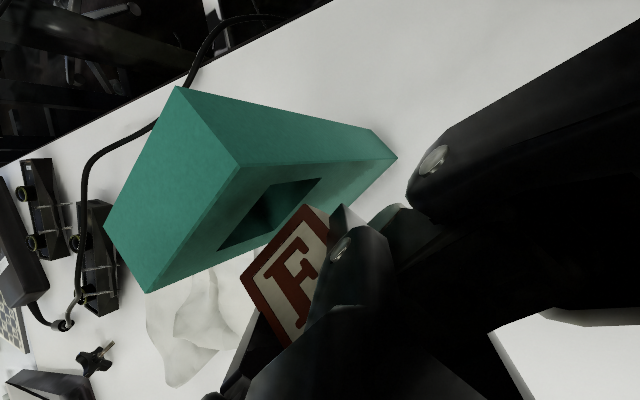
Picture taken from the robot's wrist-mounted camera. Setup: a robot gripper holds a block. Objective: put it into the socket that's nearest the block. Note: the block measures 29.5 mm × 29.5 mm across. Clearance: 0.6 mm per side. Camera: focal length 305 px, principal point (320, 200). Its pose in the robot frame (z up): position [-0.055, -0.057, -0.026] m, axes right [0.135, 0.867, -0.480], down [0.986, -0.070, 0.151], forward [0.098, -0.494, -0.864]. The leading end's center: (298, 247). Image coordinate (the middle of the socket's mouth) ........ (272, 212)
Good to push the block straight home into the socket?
No. Swing the block's back end 19° farther from the camera, pivoting on its leading end. Roll it 15° counterclockwise, as seen from its back end. Shift the block 0.6 mm right. Then guide it straight in.
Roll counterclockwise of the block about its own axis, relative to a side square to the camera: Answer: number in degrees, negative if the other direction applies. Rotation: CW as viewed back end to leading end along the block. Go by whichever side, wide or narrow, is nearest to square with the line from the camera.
20
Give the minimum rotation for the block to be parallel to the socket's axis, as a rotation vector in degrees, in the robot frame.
[-9, 12, -11]
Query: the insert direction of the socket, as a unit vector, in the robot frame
[-0.80, -0.61, 0.00]
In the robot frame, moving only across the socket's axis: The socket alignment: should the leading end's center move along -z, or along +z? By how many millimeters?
-z, 0.3 mm
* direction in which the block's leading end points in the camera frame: [-0.59, -0.62, 0.52]
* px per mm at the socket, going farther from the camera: 0.9
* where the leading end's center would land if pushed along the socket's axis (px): (271, 213)
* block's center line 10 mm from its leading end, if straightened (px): (317, 271)
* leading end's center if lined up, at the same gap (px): (299, 245)
